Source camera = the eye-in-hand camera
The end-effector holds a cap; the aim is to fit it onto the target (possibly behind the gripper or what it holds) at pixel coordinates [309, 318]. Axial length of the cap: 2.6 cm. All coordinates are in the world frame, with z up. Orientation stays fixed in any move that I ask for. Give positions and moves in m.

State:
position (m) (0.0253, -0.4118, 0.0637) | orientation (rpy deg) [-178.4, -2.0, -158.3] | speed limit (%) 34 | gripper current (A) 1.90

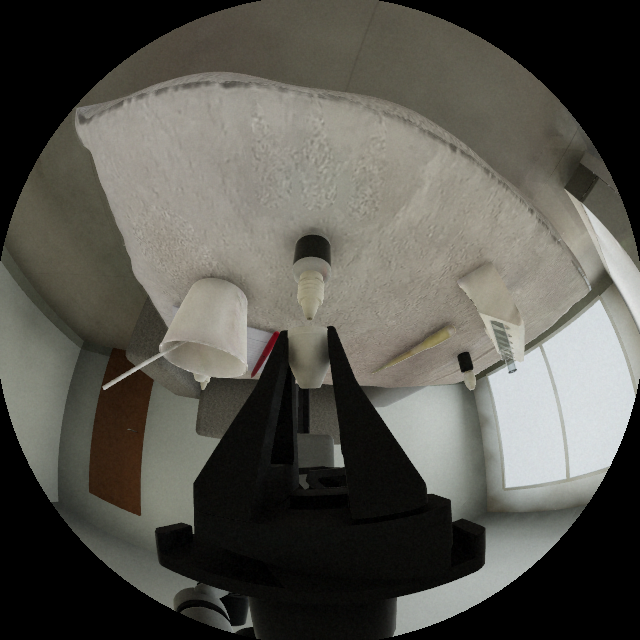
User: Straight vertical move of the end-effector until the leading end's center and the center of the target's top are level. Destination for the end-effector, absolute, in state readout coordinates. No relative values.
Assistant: (0.0253, -0.4118, 0.0566)
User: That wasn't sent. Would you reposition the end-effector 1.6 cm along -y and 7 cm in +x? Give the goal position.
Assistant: (0.0953, -0.4278, 0.0637)
